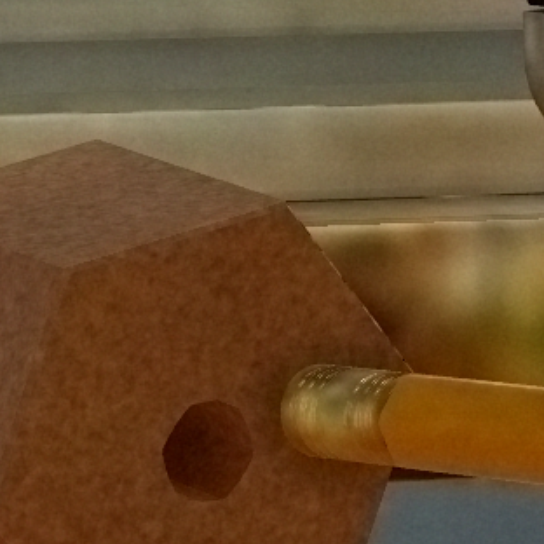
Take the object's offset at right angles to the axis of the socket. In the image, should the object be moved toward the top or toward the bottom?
Bottom
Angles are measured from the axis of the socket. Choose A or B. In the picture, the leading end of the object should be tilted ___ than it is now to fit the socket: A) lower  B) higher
B
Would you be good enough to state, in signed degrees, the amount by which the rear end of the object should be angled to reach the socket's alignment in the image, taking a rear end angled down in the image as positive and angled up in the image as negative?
+8°
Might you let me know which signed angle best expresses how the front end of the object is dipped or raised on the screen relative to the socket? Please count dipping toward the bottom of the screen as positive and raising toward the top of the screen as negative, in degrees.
+8°
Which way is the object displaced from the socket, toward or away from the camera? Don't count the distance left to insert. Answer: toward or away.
toward
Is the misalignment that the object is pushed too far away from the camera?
No
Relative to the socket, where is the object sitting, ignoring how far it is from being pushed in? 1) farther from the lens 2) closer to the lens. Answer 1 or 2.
2
